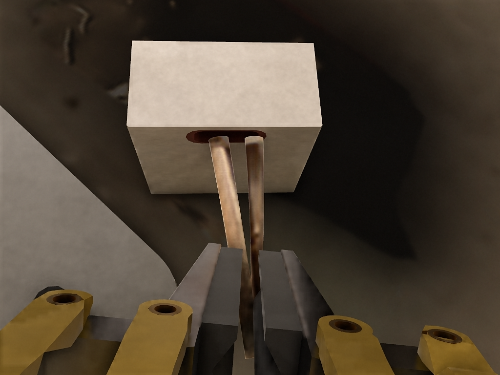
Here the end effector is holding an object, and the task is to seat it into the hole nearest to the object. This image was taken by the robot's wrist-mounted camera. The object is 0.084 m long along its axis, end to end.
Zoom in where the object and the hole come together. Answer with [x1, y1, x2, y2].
[150, 60, 400, 310]
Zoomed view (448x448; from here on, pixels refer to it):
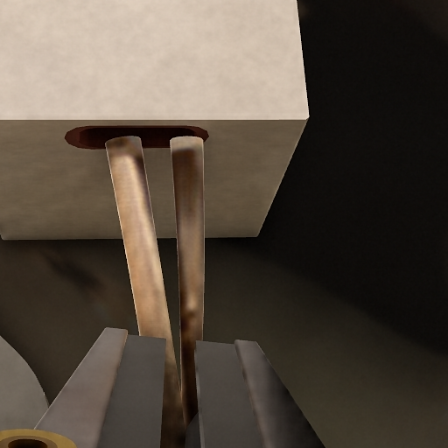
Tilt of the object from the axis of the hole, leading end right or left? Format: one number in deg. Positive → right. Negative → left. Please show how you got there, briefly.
Leading end at [153, 137]
50 mm back along its center line: [176, 353]
If it were straight, that would be at [160, 356]
The difference has a component of 16.2 px right
At about 4.94 px/mm, that's 16.2 / 4.94 = 3.3 mm
Its rear end leans asin(3.3 / 50) = 4° that way, so its leading end points left
So: -4
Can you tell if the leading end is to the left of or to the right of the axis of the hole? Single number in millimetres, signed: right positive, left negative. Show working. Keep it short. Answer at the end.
Leading end at [153, 137], hole at [137, 137]
Gap along the axis ≈ 1.6 mm
Pushed straight in, it lands at [153, 131]
Its miss has a component of 16.8 px right
Scale that way ≈ 4.41 px/mm
Offset = 16.8 / 4.41 = 3.8 mm
So: 3.8
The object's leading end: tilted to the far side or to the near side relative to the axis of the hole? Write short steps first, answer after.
If it were straight, the object would be seen about 62° from end-on
It's seen about 60° from end-on
Its rear end leans 62 - 60 = 2° to the near side, so its leading end points to the far side
So: Far side
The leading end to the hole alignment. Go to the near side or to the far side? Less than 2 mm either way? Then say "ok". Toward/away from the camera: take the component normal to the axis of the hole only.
Far side
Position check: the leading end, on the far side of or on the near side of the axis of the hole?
Near side
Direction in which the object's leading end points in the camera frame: [-0.10, -0.91, 0.40]
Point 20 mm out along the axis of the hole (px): [138, 218]
